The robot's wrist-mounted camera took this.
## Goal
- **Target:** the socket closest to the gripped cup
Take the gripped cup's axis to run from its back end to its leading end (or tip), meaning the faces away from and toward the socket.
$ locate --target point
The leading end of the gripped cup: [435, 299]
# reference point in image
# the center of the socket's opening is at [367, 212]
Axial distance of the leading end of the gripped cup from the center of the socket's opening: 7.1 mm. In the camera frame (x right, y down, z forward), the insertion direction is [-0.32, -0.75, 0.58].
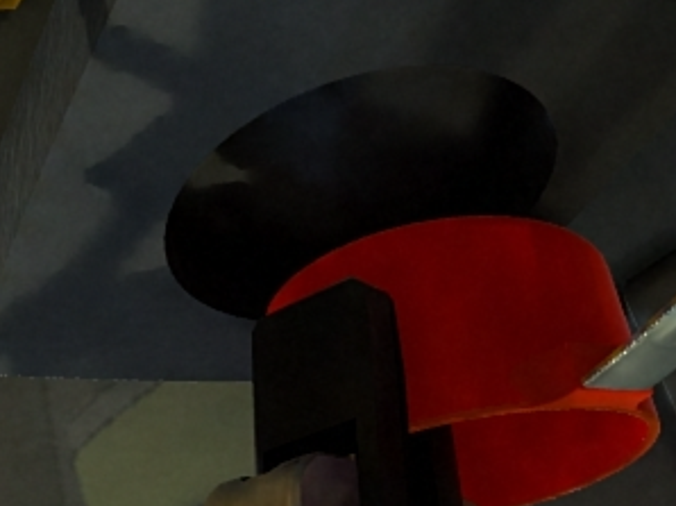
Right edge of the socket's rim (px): [556, 138]
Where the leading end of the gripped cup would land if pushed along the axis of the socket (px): [422, 266]

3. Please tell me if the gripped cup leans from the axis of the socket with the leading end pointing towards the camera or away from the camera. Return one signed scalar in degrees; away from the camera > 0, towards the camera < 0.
-1

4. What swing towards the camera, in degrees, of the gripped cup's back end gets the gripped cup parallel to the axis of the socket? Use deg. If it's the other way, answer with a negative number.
1

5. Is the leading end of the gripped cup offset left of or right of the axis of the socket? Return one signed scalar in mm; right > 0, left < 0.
5.2

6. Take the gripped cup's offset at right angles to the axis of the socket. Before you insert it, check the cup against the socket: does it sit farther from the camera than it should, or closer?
Farther
